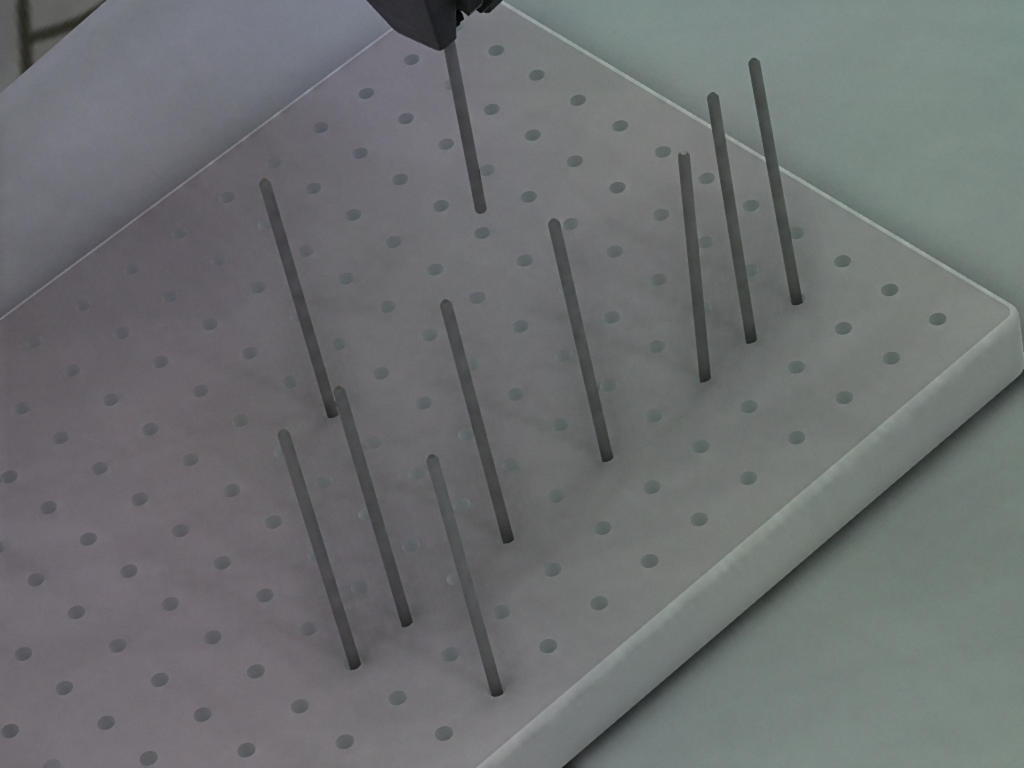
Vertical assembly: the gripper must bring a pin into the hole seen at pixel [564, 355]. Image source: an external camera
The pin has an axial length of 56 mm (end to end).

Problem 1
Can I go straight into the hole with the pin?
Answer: Not yet. Tilt the pin's top 14° away from the viewer, pivoting on its bottom. Shift the pin 6.8 mm to the right and 1.0 mm away from the viewer. Then push it straight in.
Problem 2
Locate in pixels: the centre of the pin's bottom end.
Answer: [481, 211]
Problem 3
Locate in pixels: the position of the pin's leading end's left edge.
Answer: [475, 212]
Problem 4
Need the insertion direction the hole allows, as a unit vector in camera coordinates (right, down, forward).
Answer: [0.17, 0.69, 0.70]
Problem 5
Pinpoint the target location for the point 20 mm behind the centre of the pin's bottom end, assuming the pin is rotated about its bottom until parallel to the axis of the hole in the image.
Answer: [455, 106]
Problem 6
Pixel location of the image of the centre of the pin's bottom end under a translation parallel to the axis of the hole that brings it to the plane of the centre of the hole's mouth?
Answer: [520, 371]
